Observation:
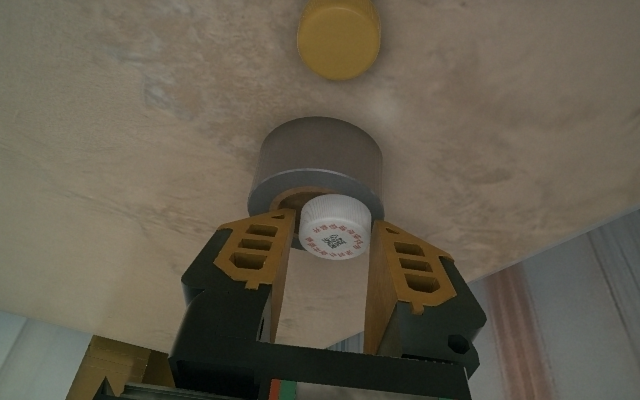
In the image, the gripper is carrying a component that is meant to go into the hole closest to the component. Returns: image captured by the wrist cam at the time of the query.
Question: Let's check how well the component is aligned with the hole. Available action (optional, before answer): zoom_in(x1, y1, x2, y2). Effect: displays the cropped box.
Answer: zoom_in(240, 110, 440, 310)
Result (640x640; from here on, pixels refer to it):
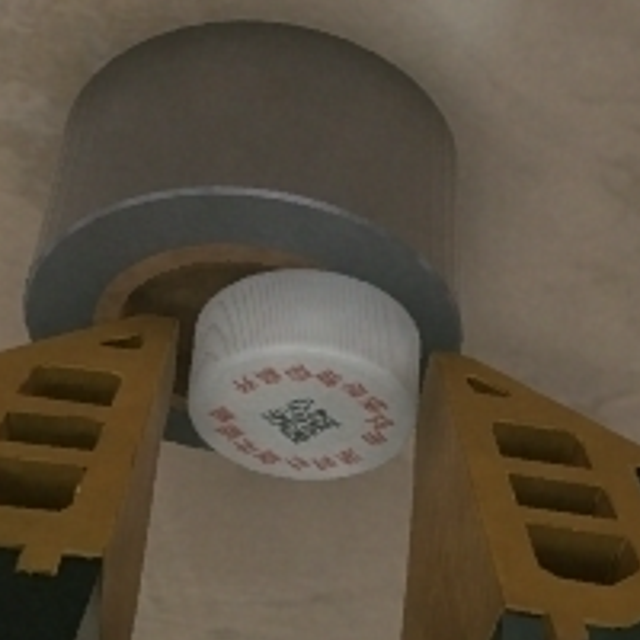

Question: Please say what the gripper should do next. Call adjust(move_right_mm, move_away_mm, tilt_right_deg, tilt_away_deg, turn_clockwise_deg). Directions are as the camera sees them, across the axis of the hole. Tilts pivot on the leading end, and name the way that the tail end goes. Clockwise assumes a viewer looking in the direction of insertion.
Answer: adjust(-9.0, 1.8, 0, 2, 0)
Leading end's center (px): (307, 342)
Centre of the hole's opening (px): (240, 341)
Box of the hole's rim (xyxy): [117, 260, 365, 410]
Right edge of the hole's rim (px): (365, 352)
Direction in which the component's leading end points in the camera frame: [0.09, -0.76, 0.65]
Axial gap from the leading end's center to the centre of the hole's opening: 1 mm
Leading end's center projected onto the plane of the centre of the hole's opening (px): (307, 339)
